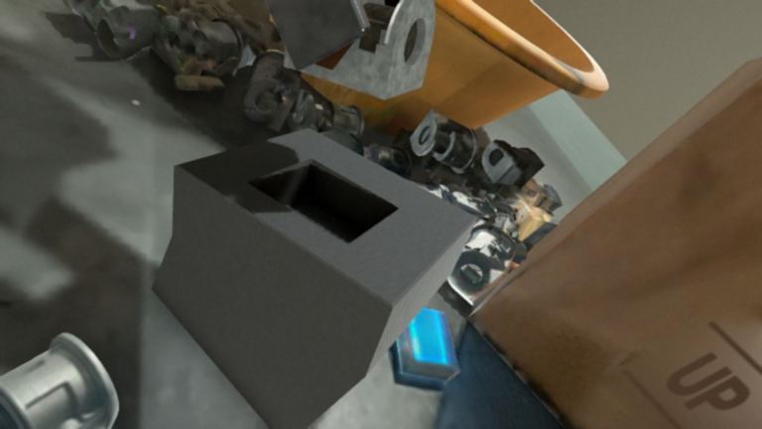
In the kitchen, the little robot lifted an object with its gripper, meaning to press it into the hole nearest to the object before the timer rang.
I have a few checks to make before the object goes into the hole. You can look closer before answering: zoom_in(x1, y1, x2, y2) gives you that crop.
zoom_in(150, 10, 490, 350)
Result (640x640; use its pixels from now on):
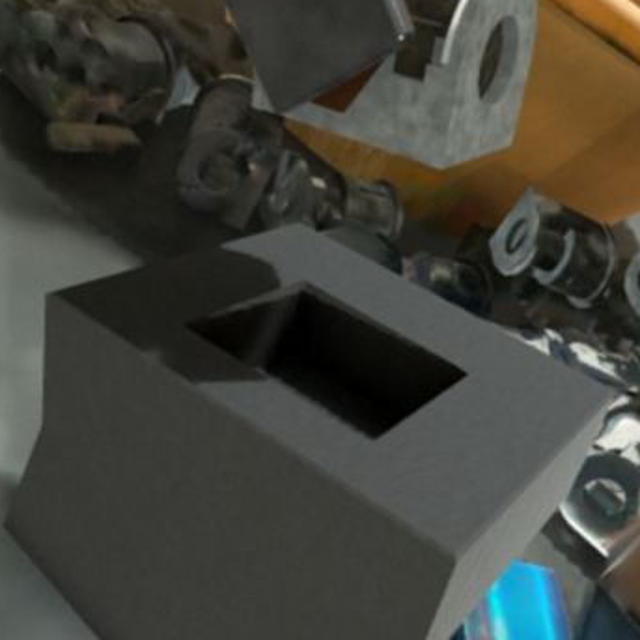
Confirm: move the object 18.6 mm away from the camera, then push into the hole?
No. That move goes the wrong way. Tilt the object's rear end 5° right, pivoting on its leading end. Twist it 3° clockwise, as seen from its rear end. Shift the object 18.6 mm toward the camera. Then push it straight in.
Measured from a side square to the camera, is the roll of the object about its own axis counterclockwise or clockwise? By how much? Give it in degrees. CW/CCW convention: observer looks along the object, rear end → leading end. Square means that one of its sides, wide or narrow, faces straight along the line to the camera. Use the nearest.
Clockwise, 29°
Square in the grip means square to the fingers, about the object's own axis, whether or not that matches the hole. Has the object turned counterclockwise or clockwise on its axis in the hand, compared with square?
Counterclockwise
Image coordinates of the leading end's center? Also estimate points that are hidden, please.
[386, 126]
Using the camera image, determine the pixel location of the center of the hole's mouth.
[332, 350]
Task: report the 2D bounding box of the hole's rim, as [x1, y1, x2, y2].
[181, 279, 470, 442]
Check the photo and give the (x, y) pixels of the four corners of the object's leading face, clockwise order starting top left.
[251, 107], [344, 93], [512, 145], [440, 170]
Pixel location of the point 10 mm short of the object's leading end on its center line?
[395, 67]
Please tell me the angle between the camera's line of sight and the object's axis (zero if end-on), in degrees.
77°
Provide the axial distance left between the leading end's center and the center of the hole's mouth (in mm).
35.6 mm
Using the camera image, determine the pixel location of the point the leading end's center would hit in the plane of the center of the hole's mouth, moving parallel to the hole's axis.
[343, 303]
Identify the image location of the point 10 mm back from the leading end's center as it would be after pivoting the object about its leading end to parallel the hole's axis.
[400, 68]
